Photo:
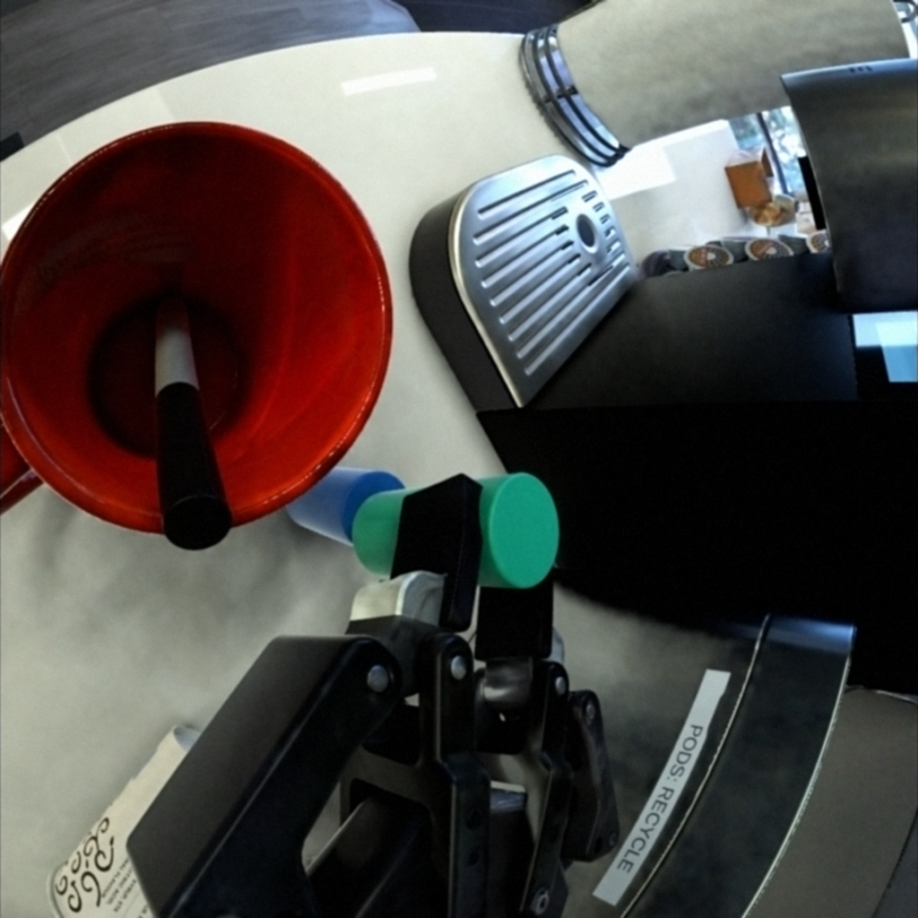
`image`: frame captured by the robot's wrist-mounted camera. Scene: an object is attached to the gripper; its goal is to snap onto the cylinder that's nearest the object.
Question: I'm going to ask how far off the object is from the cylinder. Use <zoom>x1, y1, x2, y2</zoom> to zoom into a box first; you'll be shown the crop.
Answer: <zoom>220, 410, 550, 740</zoom>
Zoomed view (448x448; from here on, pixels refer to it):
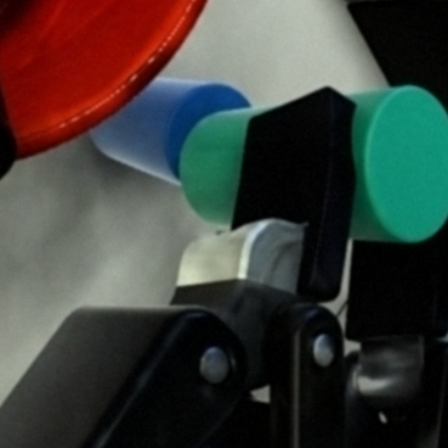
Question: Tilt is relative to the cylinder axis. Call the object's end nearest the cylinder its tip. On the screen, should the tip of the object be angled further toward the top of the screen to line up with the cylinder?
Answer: Yes
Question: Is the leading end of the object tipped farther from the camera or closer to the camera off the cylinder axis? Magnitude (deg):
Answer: closer, 1.3 deg
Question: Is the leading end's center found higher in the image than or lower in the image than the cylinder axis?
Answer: lower
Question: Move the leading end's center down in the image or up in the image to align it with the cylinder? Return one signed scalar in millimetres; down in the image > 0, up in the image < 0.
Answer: -6.8
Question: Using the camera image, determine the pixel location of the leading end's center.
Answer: (227, 169)
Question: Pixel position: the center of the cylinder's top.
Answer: (215, 139)
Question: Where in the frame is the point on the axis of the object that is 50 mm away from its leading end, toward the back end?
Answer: (381, 166)
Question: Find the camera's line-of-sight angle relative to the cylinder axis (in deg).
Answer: 32.3 deg
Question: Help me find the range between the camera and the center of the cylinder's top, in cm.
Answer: 16.4 cm
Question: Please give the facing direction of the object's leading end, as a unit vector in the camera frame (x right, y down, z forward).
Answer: [-0.71, 0.13, 0.69]
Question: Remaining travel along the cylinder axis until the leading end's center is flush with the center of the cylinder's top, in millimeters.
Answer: 9.5 mm
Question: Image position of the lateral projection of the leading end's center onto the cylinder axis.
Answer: (234, 143)
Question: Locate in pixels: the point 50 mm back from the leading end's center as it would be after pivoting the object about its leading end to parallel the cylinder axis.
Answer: (370, 210)
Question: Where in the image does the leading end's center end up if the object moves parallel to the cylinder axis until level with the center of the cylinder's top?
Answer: (208, 163)
